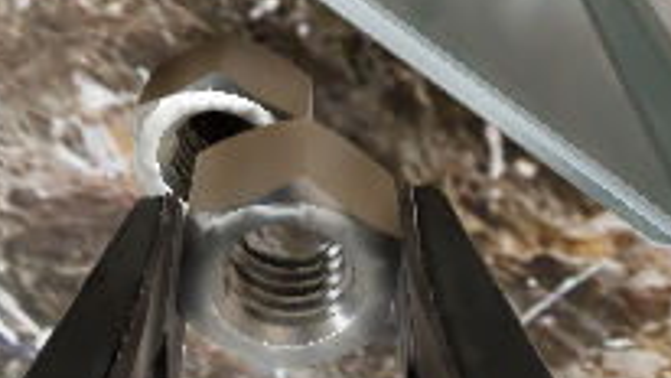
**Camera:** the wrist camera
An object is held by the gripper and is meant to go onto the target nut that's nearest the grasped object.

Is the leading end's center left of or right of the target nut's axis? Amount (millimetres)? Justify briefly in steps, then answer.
Leading end at (288, 203), target nut at (217, 163)
Gap along the axis ≈ 8.1 mm
Pushed straight on, it lands at (295, 159)
Its miss has a component of 75.1 px right
Scale that way ≈ 7.48 px/mm
Offset = 75.1 / 7.48 = 10.0 mm
So: 10.0 mm right
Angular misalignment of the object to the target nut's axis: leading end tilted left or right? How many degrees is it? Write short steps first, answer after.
Leading end at (288, 203)
10 mm back along its center line: (287, 269)
If it were straight, that would be at (278, 267)
The difference has a component of 8.8 px right
At about 9.03 px/mm, that's 8.8 / 9.03 = 1.0 mm
Its rear end leans asin(1.0 / 10) = 6° that way, so its leading end points left
So: 6° left
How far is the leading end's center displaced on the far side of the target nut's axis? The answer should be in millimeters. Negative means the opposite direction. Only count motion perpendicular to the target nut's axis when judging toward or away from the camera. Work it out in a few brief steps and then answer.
Leading end at (288, 203), target nut at (217, 163)
Gap along the axis ≈ 8.1 mm
Pushed straight on, it lands at (295, 159)
Its miss has a component of 22.5 px toward the camera
Scale that way ≈ 6.22 px/mm
Offset = 22.5 / 6.22 = 3.6 mm
So: -3.6
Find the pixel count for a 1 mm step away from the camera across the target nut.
6.1
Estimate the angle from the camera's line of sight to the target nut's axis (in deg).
40
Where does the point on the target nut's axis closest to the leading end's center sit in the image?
(205, 206)
